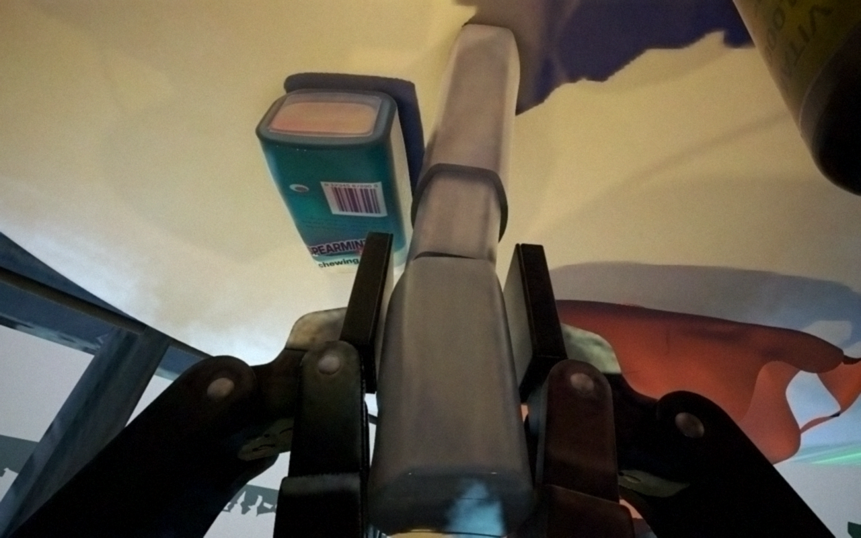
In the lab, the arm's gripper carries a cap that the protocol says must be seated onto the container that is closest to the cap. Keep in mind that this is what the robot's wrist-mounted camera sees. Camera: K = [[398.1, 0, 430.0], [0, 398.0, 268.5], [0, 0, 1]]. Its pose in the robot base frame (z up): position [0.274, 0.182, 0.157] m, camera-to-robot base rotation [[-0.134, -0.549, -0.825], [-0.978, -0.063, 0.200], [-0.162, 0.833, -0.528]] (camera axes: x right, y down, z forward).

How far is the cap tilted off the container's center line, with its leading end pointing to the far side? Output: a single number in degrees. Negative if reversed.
13

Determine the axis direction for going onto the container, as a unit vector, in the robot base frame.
[0.00, 0.00, -1.00]

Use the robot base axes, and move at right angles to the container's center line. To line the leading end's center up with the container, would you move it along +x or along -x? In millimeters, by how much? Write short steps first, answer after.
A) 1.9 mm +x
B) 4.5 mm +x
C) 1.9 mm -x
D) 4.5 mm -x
Move right ≈ -0.5 mm, along [-0.18, -0.98, 0.00]
Move to the far side ≈ 2.0 mm, along [-0.98, 0.18, 0.00]
x: -0.5 × -0.18 + 2.0 × -0.98 = -1.9 mm
=> C

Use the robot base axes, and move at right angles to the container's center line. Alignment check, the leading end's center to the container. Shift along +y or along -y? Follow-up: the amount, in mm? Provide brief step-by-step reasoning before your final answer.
Move right ≈ -0.5 mm, along [-0.18, -0.98, 0.00]
Move to the far side ≈ 2.0 mm, along [-0.98, 0.18, 0.00]
y: -0.5 × -0.98 + 2.0 × 0.18 = 0.8 mm
=> +y, 0.8 mm

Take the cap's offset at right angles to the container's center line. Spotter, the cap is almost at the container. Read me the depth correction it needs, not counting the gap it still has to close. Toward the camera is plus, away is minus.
-2.0 mm

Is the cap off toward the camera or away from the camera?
toward the camera

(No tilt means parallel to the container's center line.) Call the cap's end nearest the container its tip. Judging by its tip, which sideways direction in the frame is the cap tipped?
Left

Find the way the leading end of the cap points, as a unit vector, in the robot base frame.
[-0.20, 0.18, -0.96]
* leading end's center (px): (444, 322)
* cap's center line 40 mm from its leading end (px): (447, 499)
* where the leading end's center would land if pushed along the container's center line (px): (448, 293)
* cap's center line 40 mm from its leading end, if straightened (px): (415, 504)
